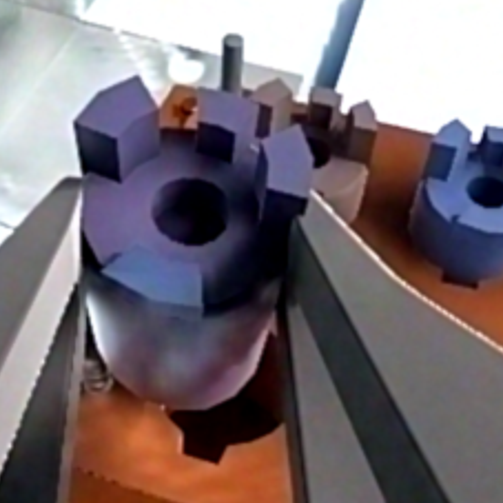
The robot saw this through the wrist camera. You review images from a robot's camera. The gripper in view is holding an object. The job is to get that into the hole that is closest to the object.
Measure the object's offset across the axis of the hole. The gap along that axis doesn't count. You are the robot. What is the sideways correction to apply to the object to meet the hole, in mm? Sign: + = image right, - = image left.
+8.8 mm
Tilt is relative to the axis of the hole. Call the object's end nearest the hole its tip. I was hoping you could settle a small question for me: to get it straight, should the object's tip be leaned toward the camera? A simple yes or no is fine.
Yes
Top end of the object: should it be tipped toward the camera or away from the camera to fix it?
away
